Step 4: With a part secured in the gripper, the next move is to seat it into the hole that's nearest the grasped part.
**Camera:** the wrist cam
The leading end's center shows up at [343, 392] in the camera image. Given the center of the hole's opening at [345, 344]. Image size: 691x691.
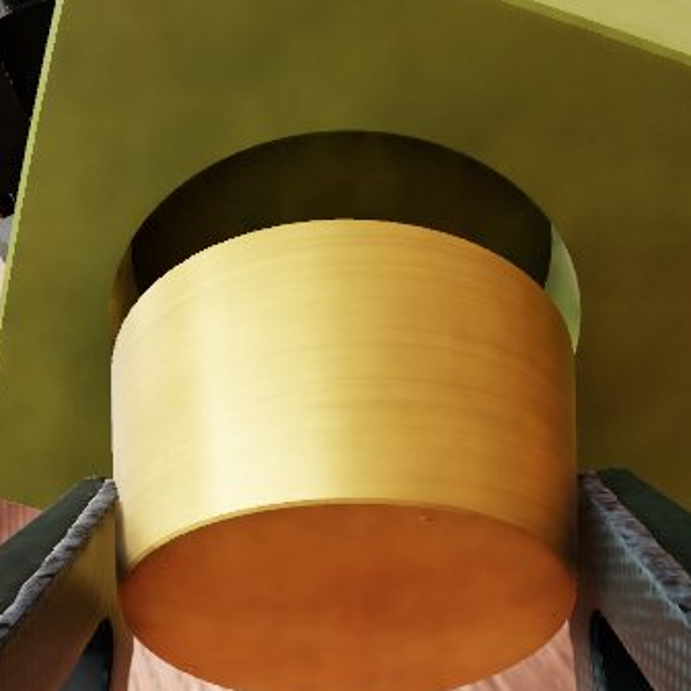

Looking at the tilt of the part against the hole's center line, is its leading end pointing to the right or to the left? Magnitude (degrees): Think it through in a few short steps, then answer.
Leading end at [343, 392]
20 mm back along its center line: [346, 549]
If it were straight, that would be at [348, 529]
The difference has a component of 3.2 px to the left
At about 10.53 px/mm, that's 3.2 / 10.53 = 0.3 mm
Its rear end leans asin(0.3 / 20) = 1° that way, so its leading end points to the right
Final answer: 1° right

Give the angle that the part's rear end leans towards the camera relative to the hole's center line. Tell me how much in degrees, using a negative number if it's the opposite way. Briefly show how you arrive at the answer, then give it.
If it were straight, the part would be seen about 41° from end-on
It's seen about 50° from end-on
Its rear end leans 50 - 41 = 9° further from the camera, so its leading end points nearer to the camera
Final answer: -9

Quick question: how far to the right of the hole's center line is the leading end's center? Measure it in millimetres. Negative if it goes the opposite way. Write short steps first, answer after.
Leading end at [343, 392], hole at [345, 344]
Gap along the axis ≈ 8.6 mm
Pushed straight in, it lands at [342, 343]
Its miss has a component of 3.7 px to the left
Scale that way ≈ 8.61 px/mm
Offset = 3.7 / 8.61 = 0.4 mm
Final answer: -0.4

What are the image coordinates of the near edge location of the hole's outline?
[337, 130]

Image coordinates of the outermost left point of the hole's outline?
[111, 350]

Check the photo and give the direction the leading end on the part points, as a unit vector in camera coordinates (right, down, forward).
[0.00, -0.60, 0.80]

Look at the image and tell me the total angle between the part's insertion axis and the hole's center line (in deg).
9
